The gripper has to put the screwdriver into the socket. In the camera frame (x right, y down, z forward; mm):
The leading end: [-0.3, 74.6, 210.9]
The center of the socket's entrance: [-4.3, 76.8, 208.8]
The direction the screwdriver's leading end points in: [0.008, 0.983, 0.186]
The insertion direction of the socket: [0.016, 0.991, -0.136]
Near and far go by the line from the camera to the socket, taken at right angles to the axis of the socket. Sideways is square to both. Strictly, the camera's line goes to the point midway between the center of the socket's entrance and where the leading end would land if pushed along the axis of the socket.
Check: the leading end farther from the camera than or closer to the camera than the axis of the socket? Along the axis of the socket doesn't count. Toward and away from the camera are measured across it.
Farther
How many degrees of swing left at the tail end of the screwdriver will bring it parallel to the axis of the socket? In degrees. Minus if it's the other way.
0.1
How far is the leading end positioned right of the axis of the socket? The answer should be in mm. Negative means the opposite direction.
4.0
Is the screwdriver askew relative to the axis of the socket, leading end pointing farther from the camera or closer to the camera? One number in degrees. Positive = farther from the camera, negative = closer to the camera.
18.5
